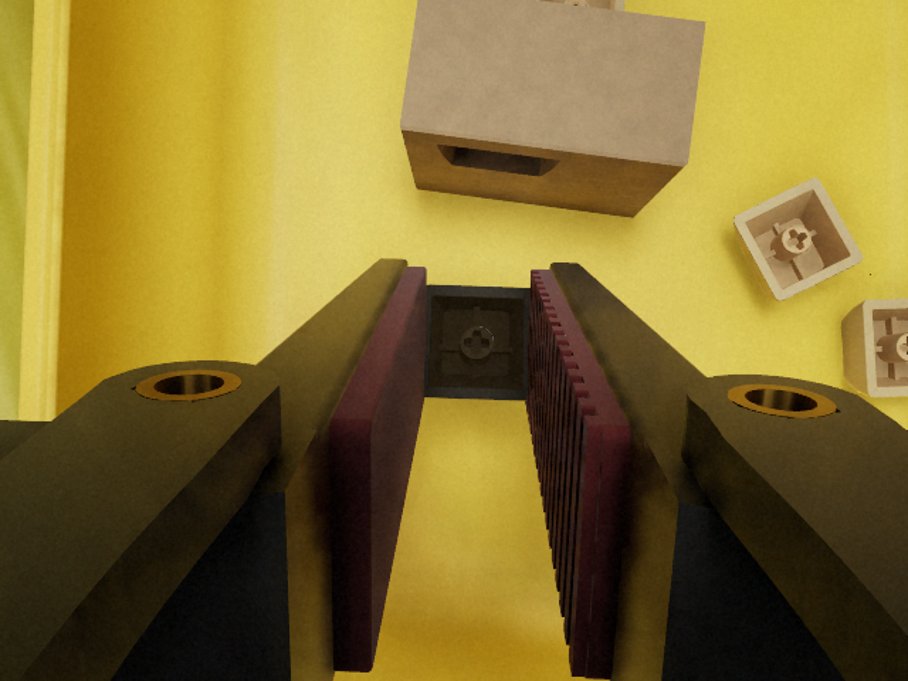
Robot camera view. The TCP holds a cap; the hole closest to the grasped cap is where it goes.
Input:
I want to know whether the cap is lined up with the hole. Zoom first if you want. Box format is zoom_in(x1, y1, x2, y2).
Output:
zoom_in(290, 90, 670, 470)
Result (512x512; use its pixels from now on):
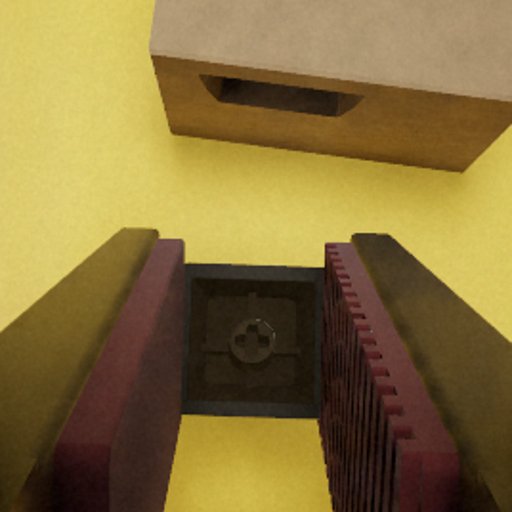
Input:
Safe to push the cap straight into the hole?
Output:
No. Tilt the cap's rear end 6° left and 11° away from the camera, pivoting on its leading end. Then slide it straight in.
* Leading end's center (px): [253, 274]
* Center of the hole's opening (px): [279, 97]
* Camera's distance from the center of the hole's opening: 13.9 cm
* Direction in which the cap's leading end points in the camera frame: [0.03, -0.97, 0.24]
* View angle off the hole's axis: 75°
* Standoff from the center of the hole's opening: 21.9 mm
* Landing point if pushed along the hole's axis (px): [277, 97]
